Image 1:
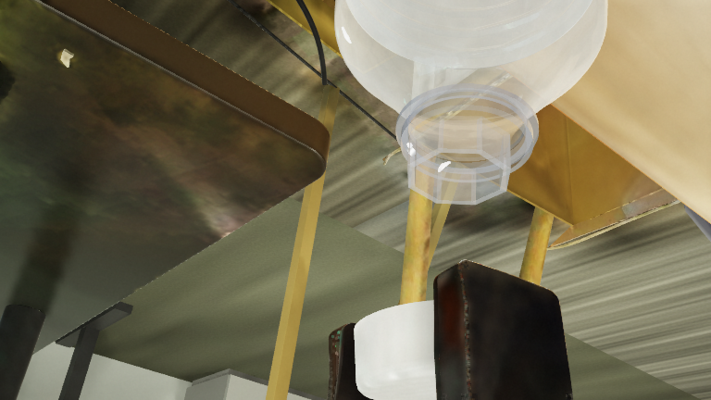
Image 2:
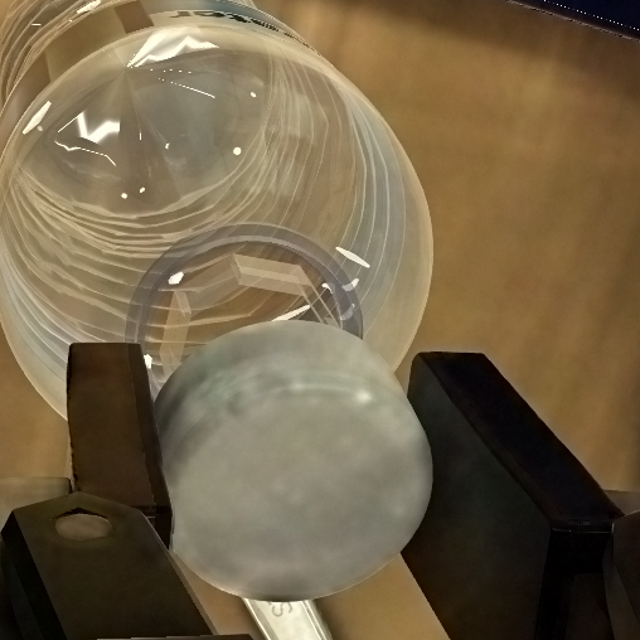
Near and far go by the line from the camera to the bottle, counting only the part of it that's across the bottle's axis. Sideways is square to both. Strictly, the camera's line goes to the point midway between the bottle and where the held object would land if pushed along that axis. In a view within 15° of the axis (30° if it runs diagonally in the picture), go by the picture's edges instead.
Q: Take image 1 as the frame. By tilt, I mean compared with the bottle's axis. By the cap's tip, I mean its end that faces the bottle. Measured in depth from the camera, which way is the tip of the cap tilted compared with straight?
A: Toward the camera

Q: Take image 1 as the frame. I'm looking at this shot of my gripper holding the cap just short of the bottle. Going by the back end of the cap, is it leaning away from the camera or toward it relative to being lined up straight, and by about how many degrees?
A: Away from the camera, 5°

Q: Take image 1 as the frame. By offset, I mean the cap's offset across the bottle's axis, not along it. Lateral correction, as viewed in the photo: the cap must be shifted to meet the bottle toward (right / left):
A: Right

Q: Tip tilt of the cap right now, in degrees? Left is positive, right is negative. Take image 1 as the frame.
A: +10°
